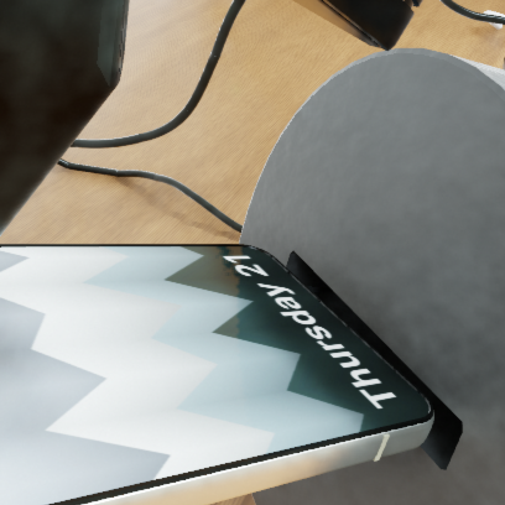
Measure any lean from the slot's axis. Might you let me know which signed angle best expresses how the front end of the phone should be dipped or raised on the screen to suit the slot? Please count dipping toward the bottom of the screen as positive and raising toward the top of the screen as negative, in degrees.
+4.2°

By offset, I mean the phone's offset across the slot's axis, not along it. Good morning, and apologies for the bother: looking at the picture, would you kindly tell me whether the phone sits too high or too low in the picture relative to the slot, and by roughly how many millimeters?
Too high, by 3 mm

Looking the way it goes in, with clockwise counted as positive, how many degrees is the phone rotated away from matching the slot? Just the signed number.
+2.2

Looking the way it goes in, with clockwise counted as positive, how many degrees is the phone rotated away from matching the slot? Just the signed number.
+2.2

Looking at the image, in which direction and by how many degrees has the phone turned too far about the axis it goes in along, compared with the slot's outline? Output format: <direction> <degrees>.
clockwise 2.2

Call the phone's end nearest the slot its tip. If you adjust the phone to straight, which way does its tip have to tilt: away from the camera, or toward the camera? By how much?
Toward the camera, 6.9 degrees

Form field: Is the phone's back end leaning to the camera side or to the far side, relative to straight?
The back end leans 6.9° to the camera side.
